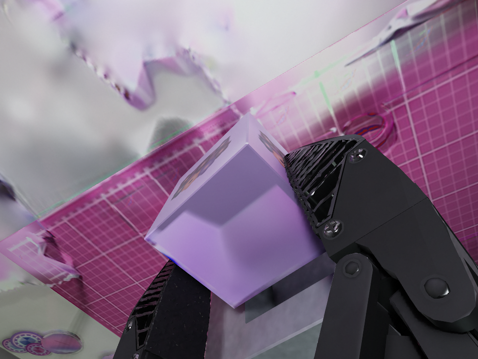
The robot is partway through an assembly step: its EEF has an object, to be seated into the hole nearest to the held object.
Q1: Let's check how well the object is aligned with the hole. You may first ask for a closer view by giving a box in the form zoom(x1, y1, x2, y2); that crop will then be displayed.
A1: zoom(160, 99, 420, 359)
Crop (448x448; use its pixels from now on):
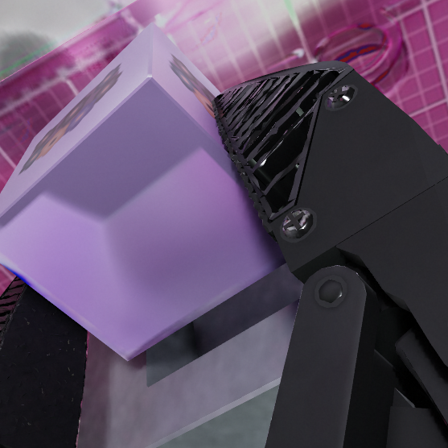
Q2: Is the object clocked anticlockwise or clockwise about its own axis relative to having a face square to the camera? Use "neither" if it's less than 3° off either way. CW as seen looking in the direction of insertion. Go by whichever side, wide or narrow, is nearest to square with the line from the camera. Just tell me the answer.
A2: clockwise
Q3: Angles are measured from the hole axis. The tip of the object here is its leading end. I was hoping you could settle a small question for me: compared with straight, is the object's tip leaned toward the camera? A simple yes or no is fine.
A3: Yes
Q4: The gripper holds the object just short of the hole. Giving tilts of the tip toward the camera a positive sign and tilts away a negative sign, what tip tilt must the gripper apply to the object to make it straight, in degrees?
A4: -4°
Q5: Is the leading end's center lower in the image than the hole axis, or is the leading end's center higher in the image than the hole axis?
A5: lower
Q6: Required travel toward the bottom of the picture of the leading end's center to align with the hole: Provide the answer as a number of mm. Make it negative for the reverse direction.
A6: -1
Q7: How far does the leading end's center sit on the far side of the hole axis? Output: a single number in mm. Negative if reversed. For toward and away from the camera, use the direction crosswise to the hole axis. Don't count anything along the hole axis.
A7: 0
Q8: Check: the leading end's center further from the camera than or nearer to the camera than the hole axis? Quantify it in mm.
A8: 0 mm
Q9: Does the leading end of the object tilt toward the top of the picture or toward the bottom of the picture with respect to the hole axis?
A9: down
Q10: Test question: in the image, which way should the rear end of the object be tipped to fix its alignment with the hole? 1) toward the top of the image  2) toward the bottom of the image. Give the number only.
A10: 2
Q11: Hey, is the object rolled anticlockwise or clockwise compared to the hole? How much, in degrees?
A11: anticlockwise, 1°
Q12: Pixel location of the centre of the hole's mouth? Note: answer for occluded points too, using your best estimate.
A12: (219,246)
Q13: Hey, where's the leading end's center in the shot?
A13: (204,236)
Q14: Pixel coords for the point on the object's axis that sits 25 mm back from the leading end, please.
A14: (153,191)
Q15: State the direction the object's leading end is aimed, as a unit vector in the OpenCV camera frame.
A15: [0.70, 0.66, 0.28]
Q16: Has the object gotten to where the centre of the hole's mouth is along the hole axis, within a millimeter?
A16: no
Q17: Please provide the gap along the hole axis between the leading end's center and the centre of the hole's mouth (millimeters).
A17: 7 mm
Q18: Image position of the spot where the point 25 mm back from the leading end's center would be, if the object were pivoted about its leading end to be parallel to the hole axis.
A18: (153,194)
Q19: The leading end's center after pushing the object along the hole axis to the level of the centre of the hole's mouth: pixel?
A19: (217,247)
